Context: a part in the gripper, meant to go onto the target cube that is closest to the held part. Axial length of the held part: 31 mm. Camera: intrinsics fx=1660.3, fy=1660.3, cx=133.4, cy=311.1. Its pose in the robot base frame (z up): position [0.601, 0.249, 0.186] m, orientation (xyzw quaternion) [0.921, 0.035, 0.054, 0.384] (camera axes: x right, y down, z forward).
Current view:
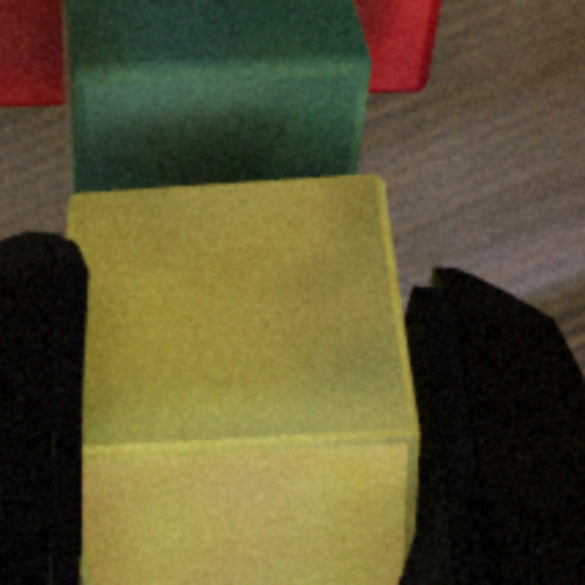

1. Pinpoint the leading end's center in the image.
(232, 289)
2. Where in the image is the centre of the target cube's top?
(217, 184)
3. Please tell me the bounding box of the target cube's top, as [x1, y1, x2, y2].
[69, 60, 376, 294]
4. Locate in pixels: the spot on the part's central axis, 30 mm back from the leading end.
(244, 544)
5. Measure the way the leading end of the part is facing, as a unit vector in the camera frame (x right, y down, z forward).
[0.01, -0.73, 0.68]
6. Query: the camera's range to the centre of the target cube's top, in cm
16.8 cm
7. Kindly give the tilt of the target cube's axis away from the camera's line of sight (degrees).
42°
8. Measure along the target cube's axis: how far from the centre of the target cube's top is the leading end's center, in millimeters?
11.7 mm
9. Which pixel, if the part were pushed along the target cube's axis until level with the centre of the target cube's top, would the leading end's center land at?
(219, 208)
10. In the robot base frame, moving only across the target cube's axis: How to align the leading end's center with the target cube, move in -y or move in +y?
+y
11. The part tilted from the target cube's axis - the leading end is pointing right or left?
Right
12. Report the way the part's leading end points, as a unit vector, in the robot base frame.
[0.08, 0.03, -1.00]
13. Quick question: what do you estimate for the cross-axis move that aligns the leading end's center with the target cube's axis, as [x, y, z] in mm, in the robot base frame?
[-0.6, 3.3, 0.0]
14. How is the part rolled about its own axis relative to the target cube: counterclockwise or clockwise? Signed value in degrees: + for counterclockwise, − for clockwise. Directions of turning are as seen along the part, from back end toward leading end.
6
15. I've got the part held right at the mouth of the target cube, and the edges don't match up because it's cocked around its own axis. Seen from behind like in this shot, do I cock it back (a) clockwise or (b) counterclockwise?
a
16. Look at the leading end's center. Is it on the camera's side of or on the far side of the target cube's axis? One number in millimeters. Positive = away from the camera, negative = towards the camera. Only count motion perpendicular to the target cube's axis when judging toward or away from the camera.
3.3
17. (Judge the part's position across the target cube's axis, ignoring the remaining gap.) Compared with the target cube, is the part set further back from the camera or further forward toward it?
Further back
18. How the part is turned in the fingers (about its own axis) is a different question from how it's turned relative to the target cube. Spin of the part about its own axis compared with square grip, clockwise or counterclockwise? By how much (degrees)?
Counterclockwise, 10°
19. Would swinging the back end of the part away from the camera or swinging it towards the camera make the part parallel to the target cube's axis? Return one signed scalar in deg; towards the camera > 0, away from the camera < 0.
1
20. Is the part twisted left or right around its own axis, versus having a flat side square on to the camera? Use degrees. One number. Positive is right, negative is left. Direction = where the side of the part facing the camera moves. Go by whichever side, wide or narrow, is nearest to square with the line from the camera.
-1
